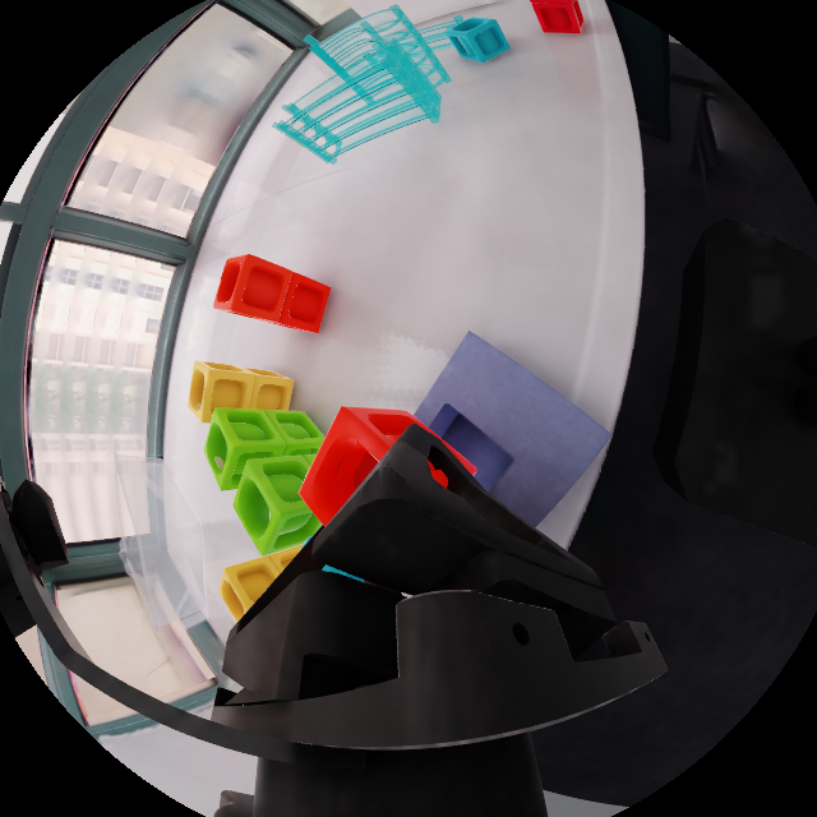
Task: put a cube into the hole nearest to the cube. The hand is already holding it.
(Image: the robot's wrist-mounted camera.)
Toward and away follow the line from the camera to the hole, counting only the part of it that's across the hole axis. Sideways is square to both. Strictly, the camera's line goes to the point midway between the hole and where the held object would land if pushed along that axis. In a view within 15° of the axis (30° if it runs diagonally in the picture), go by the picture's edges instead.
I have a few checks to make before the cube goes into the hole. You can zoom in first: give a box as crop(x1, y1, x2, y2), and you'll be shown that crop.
crop(280, 260, 560, 540)
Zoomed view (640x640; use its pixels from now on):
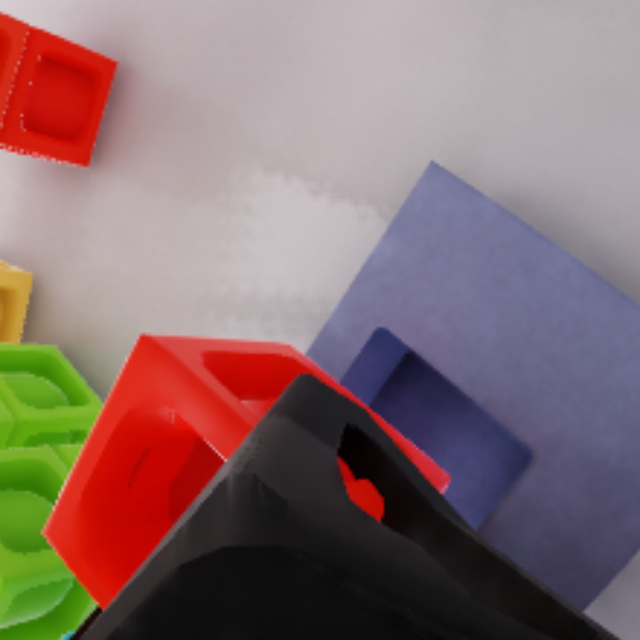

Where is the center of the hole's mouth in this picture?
[395, 466]

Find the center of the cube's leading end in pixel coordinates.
[309, 492]

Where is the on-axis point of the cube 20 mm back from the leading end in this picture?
[253, 508]

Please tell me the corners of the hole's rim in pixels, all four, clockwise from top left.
[379, 322], [537, 454], [409, 606], [275, 474]

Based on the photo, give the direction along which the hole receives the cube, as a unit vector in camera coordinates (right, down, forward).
[0.53, 0.03, 0.85]

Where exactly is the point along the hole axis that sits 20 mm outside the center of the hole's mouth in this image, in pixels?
[355, 479]

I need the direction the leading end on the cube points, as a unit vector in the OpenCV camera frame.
[0.52, 0.04, 0.86]

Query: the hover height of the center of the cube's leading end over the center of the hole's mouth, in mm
24.2

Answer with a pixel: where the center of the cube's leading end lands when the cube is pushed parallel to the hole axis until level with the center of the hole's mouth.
[363, 476]

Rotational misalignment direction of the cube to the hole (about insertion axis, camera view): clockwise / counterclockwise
counterclockwise

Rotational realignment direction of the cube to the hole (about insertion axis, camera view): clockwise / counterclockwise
clockwise

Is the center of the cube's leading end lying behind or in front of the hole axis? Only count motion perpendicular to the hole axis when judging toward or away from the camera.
Behind

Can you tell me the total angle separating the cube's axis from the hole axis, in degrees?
1
